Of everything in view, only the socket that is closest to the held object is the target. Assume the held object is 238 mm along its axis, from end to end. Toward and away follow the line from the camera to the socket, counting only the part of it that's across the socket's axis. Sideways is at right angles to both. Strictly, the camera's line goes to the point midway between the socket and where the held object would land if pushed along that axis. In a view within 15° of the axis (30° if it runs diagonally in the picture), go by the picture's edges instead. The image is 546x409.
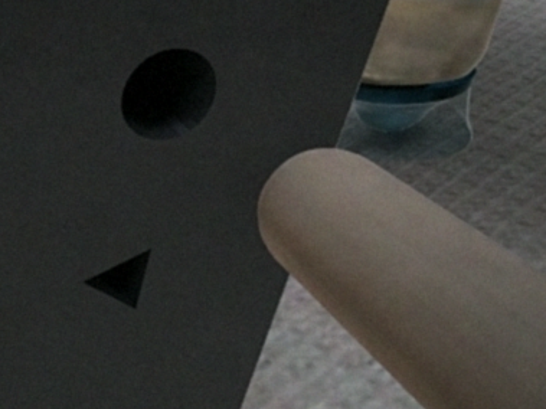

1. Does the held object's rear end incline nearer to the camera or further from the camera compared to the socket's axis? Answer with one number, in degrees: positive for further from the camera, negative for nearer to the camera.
-2.0
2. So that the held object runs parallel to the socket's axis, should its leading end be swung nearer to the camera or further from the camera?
Nearer
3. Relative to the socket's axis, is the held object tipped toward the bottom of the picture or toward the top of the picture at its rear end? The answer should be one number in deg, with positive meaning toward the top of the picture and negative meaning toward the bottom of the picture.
2.1
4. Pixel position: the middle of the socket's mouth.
(169,95)
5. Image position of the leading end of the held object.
(298,191)
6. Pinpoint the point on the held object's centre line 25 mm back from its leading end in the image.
(470,326)
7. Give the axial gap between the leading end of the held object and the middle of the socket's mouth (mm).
32 mm
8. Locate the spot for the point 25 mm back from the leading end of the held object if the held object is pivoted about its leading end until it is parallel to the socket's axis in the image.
(466,338)
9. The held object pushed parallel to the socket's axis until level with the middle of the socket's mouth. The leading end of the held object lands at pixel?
(177,86)
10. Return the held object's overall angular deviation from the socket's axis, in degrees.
2.9 degrees
